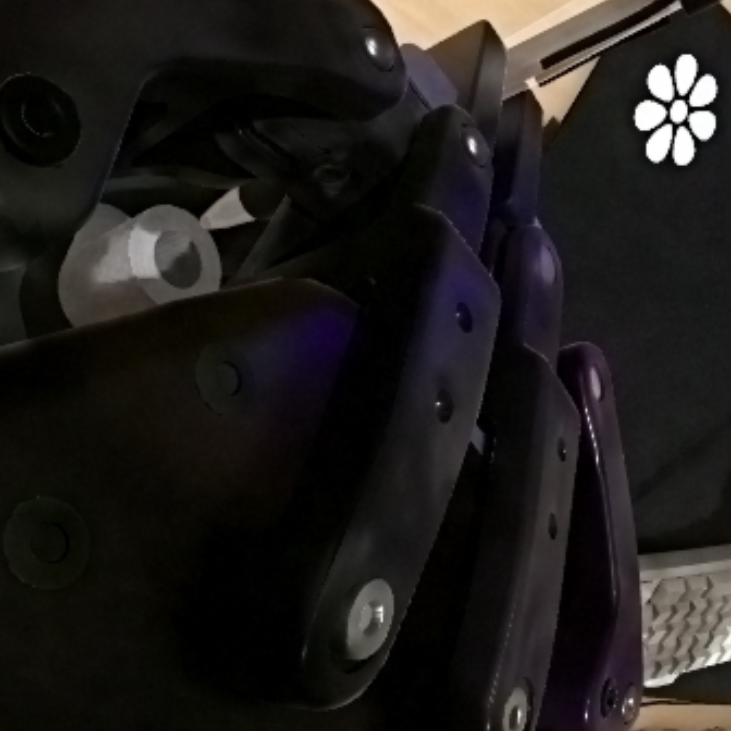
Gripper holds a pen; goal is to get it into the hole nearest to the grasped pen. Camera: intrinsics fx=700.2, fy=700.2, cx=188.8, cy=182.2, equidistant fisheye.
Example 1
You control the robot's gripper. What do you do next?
Move the pen 5.6 mm toward the bottom of the picture and 7.8 mm to the far side. Then guide it straight in.

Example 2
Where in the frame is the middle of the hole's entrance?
x=178, y=259

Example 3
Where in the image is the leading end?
x=205, y=222

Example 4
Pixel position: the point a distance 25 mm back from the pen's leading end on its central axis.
x=280, y=185

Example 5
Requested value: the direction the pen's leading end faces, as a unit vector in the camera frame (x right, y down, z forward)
[-0.64, 0.36, 0.68]

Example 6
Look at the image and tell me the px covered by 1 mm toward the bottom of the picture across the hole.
3.7

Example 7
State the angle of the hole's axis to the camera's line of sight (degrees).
43

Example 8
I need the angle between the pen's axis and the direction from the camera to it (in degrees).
47

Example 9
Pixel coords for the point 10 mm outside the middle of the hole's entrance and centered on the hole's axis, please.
x=201, y=248

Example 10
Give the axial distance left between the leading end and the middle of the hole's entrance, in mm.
22.9

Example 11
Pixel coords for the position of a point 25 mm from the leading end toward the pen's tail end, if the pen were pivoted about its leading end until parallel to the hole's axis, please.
x=279, y=186

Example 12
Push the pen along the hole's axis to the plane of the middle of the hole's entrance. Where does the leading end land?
x=149, y=249

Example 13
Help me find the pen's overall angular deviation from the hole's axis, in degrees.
1
